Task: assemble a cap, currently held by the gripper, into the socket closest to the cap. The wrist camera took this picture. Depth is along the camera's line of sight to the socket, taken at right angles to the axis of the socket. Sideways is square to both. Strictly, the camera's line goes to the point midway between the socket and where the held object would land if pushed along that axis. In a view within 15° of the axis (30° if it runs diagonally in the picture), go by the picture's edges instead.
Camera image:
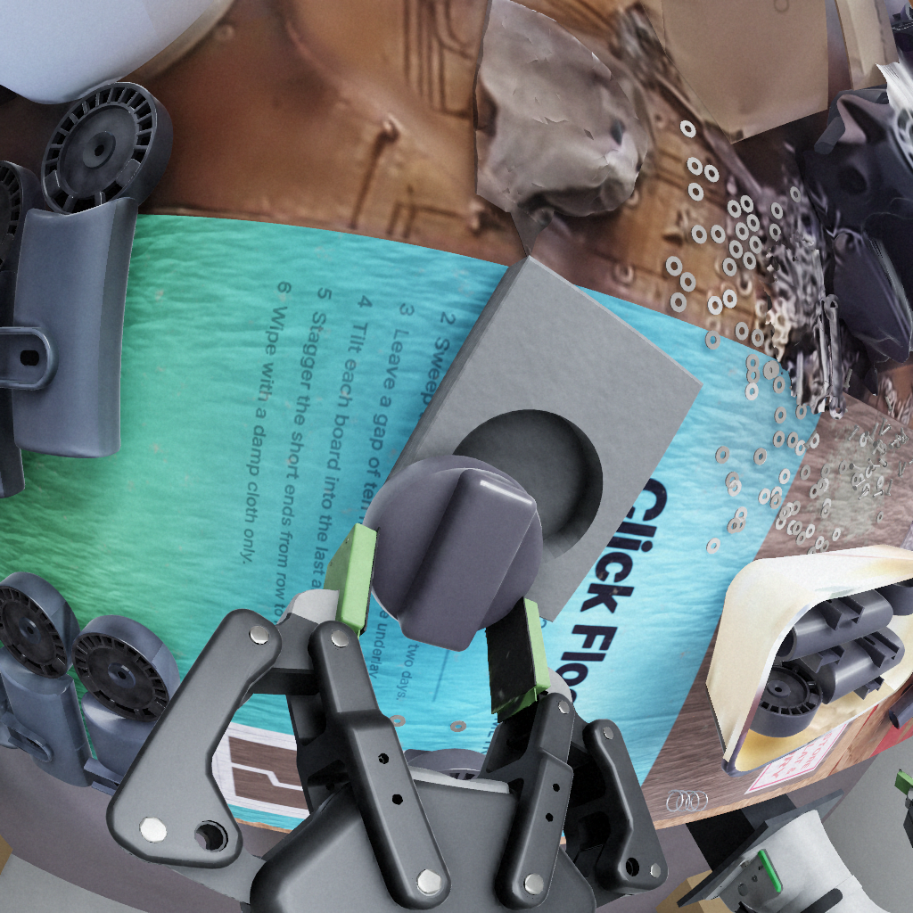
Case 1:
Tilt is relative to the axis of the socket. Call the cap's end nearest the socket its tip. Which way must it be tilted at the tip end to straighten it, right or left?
right
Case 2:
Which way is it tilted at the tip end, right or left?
left
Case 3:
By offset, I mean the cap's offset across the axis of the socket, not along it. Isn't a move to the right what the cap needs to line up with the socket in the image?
Yes
